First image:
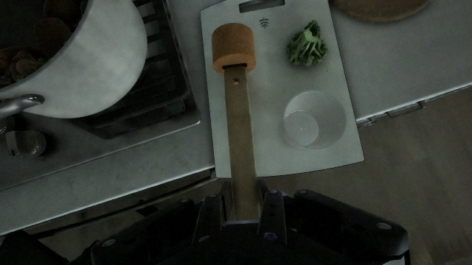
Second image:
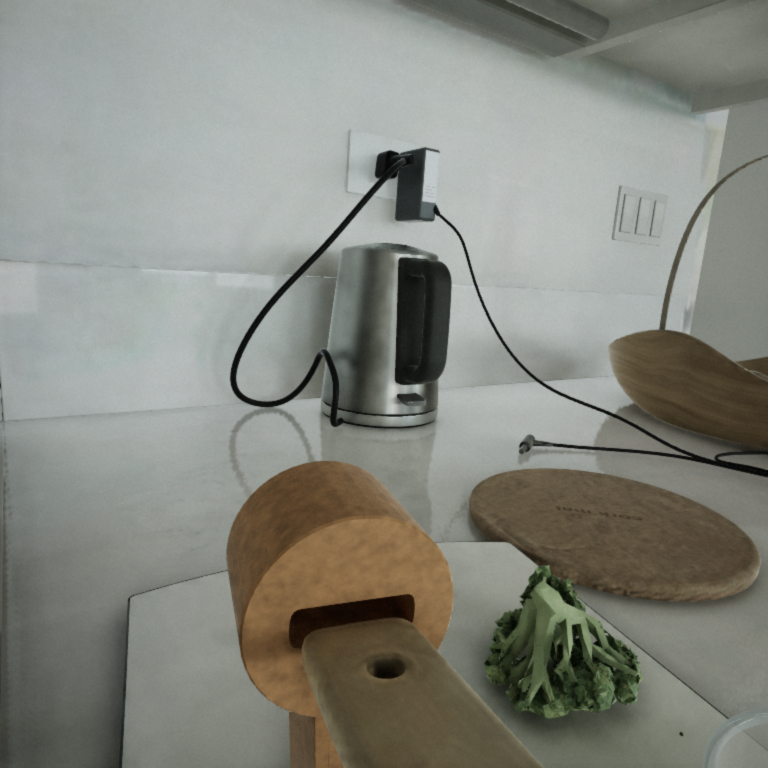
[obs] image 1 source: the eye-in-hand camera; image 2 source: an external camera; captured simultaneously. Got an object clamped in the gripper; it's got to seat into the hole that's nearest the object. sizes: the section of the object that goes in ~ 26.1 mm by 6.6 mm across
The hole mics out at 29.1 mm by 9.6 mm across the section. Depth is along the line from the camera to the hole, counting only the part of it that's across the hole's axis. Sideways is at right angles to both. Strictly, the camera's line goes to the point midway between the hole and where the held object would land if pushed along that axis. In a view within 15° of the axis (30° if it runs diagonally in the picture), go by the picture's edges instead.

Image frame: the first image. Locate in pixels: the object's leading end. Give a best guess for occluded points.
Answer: [234, 68]
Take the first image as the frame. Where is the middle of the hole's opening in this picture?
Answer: [234, 66]
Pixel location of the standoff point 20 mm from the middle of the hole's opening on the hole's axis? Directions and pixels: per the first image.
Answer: [235, 82]
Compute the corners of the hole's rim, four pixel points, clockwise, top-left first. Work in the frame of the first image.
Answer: [221, 65], [247, 62], [247, 67], [222, 69]
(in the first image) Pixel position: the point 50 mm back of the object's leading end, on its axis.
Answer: [237, 106]
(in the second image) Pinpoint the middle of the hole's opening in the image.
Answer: [354, 620]
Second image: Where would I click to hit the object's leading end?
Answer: [353, 633]
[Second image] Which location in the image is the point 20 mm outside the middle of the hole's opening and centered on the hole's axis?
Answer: [384, 683]
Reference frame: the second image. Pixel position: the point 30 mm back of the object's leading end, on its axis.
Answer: [406, 715]
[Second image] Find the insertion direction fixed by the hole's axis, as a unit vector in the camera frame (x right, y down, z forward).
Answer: [-0.33, -0.21, 0.92]
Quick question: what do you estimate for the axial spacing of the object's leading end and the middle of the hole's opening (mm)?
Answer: 1 mm
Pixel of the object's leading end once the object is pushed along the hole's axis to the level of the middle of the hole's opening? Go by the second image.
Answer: [352, 631]
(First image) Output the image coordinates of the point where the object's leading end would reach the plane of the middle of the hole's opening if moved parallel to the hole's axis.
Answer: [234, 67]
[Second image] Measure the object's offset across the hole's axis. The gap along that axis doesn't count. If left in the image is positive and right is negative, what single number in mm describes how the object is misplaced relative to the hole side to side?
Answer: +1 mm
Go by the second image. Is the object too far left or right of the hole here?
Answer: left
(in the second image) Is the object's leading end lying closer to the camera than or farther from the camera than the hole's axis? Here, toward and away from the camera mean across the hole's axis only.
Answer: farther
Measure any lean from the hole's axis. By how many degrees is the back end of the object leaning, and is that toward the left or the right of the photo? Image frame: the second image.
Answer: 5°, toward the right.
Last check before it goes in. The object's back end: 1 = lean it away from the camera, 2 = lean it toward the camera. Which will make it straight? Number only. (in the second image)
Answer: 1
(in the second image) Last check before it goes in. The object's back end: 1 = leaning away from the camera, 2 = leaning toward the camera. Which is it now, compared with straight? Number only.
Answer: 2
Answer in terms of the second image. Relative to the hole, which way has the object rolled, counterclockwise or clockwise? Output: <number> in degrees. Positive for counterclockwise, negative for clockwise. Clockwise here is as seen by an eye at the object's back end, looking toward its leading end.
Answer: 0
